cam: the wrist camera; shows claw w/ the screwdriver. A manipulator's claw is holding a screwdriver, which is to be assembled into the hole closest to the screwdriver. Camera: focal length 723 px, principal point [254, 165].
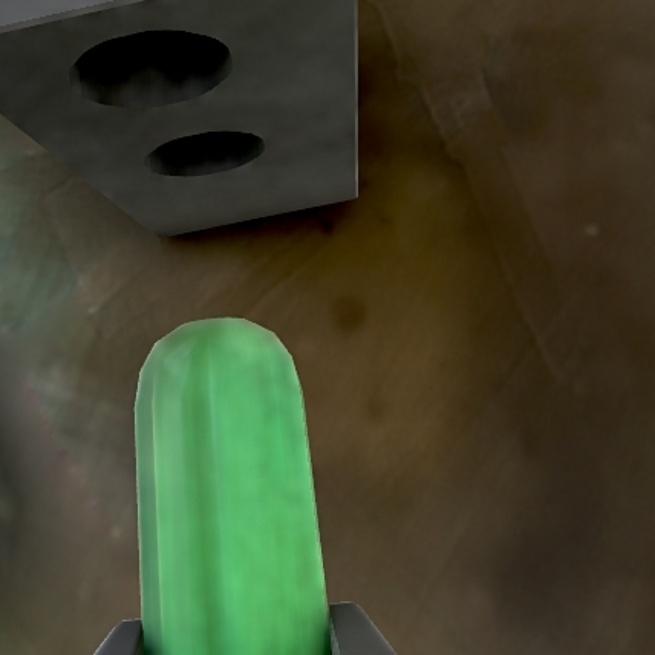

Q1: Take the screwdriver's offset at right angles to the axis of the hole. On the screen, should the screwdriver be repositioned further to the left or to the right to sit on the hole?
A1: It should be repositioned further to the left.
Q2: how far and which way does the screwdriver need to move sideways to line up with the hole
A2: 3.0 mm left
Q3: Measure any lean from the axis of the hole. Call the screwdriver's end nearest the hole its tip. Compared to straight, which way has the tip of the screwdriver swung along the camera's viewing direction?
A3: Away from the camera
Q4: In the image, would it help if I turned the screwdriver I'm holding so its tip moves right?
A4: No
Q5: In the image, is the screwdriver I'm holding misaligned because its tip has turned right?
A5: Yes
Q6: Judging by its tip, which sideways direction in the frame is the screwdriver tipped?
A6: Right
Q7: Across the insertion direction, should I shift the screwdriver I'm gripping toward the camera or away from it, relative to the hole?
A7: I should shift it toward the camera.
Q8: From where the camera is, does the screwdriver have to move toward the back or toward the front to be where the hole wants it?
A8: front
